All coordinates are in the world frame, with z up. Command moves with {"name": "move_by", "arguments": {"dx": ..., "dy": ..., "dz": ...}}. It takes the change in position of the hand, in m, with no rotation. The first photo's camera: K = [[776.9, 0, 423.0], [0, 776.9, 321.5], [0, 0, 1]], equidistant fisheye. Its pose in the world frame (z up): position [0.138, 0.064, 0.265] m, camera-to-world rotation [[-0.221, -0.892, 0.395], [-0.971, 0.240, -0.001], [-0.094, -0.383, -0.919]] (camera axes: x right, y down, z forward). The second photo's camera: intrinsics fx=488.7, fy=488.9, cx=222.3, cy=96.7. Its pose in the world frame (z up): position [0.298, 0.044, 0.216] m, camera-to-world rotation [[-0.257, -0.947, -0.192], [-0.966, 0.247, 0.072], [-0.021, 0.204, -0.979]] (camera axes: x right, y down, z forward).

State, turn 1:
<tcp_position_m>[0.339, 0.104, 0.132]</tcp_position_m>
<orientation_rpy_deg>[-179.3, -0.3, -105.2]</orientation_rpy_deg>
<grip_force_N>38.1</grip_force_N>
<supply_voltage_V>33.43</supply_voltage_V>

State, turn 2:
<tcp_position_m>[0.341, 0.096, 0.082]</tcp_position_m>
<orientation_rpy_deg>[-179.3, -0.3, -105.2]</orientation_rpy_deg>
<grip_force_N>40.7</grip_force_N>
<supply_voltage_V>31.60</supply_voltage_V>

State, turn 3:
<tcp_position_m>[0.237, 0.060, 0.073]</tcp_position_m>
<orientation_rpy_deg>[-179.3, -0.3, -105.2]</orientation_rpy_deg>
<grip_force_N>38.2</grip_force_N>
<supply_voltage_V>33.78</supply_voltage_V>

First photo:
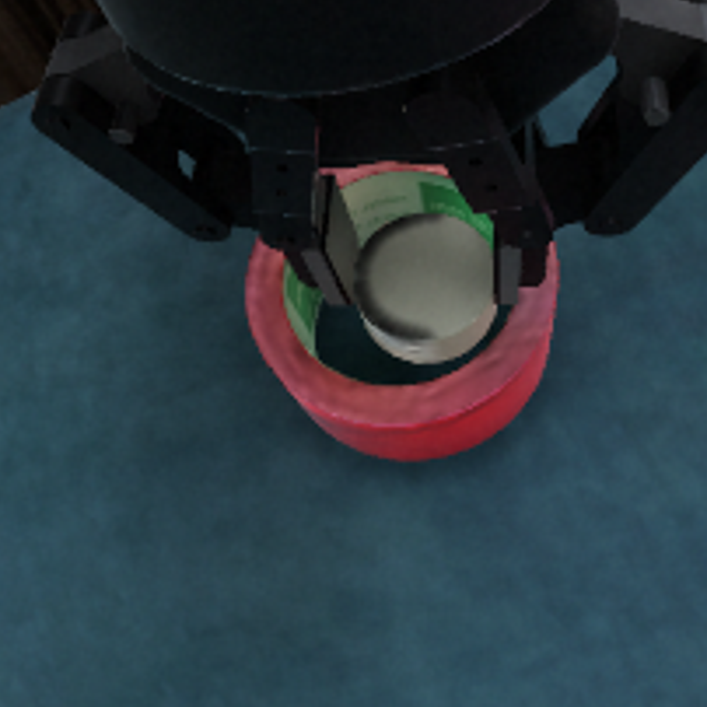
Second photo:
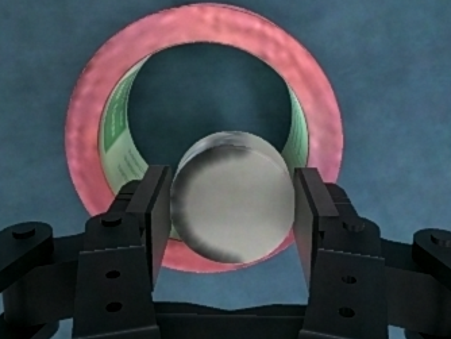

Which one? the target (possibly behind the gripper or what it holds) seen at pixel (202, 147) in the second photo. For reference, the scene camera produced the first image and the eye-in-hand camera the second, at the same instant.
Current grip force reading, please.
38.2 N
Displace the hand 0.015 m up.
{"name": "move_by", "arguments": {"dx": 0.000, "dy": 0.000, "dz": 0.015}}
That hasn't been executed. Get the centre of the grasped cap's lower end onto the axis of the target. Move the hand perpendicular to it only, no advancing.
{"name": "move_by", "arguments": {"dx": 0.015, "dy": 0.007, "dz": 0.000}}
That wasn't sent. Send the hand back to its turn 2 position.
{"name": "move_by", "arguments": {"dx": 0.104, "dy": 0.036, "dz": 0.009}}
